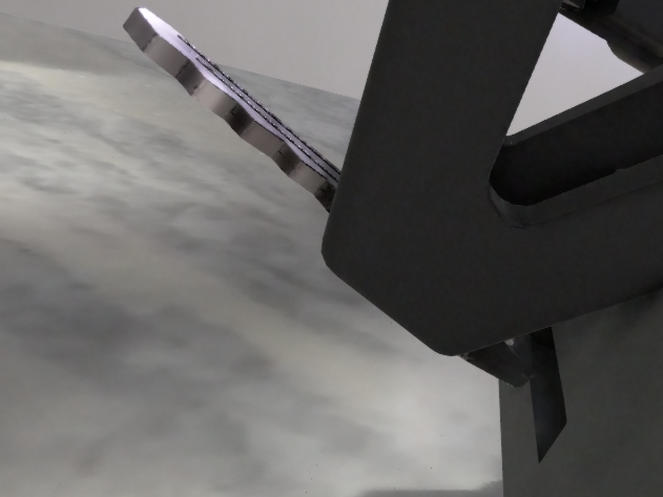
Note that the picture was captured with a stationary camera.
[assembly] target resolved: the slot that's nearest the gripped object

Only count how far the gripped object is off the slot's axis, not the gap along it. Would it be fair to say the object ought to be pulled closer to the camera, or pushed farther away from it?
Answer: pulled
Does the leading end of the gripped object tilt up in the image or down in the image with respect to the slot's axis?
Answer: down
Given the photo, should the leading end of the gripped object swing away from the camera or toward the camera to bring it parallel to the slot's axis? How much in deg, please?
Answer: toward, 7.0°
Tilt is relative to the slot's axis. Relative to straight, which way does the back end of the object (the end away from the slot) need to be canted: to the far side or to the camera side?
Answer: Far side
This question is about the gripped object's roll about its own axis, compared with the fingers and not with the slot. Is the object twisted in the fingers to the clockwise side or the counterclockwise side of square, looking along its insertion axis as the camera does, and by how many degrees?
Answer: the clockwise side, 1.7 degrees
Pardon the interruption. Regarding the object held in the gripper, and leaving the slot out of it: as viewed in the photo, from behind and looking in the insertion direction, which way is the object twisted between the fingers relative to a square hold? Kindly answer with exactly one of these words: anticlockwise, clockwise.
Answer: clockwise
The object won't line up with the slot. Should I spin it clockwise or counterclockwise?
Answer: Spin it 1.6° clockwise.
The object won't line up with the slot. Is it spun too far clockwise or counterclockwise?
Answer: It's spun 1.6° too far counterclockwise.
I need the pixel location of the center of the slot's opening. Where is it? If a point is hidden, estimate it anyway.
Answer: [543, 373]
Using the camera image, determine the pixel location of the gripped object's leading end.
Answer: [528, 354]
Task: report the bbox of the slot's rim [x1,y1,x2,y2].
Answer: [524, 300, 568, 464]
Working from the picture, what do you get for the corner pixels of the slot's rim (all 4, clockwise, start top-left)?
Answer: [546, 300], [568, 421], [538, 464], [524, 337]
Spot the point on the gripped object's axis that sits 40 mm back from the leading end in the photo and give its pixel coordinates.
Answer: [203, 74]
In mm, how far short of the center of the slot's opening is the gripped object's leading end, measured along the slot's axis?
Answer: 1.8 mm
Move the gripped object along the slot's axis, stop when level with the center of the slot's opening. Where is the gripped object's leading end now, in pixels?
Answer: [541, 360]
